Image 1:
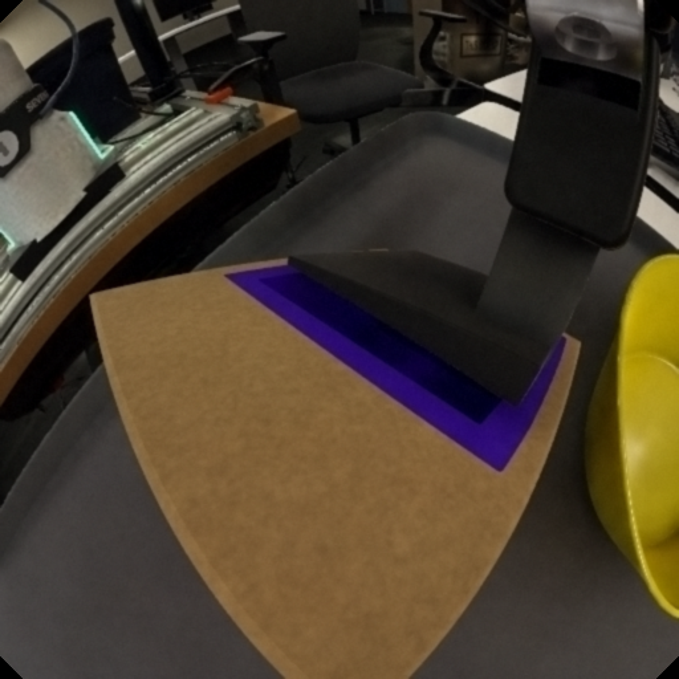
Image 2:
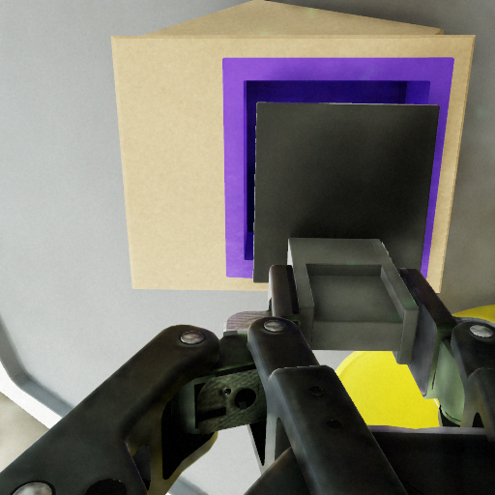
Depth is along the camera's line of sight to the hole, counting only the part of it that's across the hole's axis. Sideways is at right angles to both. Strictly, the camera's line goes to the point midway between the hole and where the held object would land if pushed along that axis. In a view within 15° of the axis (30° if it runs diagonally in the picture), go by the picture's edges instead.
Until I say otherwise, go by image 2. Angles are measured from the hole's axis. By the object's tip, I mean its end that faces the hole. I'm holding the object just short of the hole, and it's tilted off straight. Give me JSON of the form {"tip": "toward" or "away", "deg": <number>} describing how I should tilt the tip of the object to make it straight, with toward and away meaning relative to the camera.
{"tip": "away", "deg": 2.2}

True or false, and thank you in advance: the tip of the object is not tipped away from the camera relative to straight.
True

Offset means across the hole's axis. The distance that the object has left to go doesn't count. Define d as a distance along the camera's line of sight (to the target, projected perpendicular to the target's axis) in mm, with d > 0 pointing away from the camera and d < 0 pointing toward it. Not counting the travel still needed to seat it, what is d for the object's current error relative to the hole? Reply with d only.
5.8
